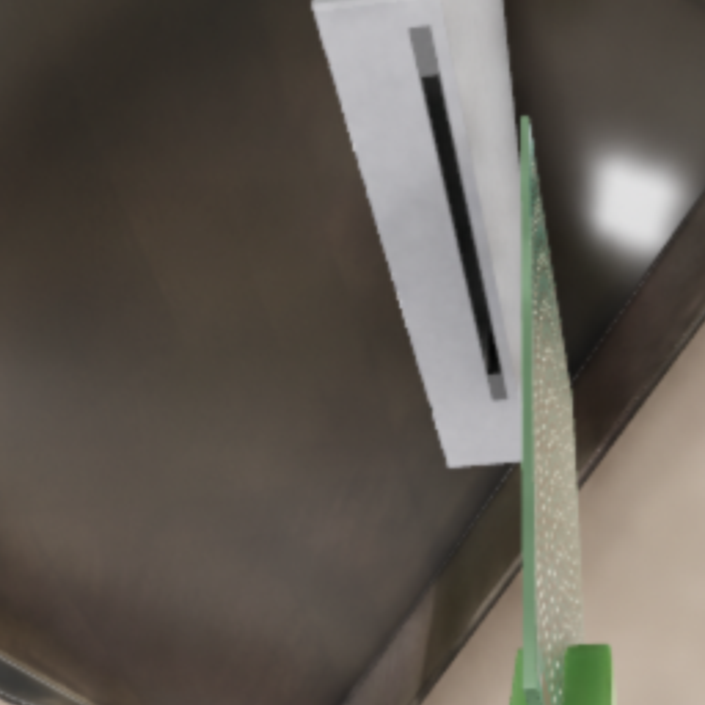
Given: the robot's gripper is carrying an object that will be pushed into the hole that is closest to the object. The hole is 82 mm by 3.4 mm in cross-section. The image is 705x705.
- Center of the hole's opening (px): x=466, y=245
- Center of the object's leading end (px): x=549, y=277
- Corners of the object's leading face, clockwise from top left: x=520, y=116, x=528, y=115, x=572, y=400, x=565, y=401
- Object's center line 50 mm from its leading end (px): x=555, y=446
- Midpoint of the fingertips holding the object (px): x=567, y=703
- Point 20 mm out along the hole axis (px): x=463, y=305
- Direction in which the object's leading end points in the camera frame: [0.00, -0.73, 0.68]
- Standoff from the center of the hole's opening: 5.2 mm

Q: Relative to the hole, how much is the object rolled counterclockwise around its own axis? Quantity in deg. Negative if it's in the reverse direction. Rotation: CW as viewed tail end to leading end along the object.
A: +0.7

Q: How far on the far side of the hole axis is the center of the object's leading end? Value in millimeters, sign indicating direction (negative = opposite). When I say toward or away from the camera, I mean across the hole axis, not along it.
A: +4.4

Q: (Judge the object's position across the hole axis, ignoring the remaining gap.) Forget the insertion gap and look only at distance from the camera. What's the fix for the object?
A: Move it toward the camera.

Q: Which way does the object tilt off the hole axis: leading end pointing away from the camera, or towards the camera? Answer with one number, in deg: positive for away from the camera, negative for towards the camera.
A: +0.9

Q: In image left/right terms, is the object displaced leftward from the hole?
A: No

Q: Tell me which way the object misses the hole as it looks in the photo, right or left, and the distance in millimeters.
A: Right, 18.6 millimeters
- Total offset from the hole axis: 19.1 mm
